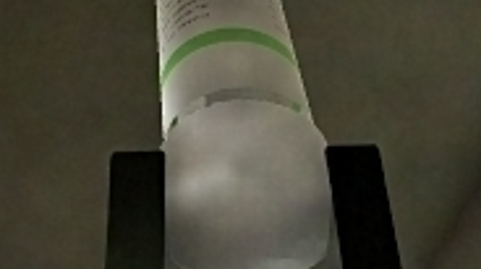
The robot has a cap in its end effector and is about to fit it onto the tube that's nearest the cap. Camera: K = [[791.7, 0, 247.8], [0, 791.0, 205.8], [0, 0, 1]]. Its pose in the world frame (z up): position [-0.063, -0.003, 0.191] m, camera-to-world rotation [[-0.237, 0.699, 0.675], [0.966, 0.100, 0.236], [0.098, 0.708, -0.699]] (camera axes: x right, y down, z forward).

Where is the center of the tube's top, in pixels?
(240, 145)

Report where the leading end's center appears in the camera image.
(243, 164)

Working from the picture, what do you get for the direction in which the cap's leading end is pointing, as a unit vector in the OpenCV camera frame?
[-0.07, -0.71, 0.70]

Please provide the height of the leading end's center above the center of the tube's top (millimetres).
9.2

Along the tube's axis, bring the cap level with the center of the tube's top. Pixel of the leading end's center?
(238, 124)

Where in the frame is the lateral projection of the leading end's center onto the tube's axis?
(246, 186)

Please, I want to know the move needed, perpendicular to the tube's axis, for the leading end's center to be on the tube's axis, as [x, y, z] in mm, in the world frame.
[4.2, 1.4, 0.0]

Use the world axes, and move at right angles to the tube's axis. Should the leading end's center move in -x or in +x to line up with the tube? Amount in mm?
4.2 mm +x

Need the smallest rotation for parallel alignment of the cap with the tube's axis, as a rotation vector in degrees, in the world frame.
[-2, -1, 0]

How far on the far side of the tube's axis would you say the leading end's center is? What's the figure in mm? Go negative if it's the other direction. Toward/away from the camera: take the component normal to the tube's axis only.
-4.4
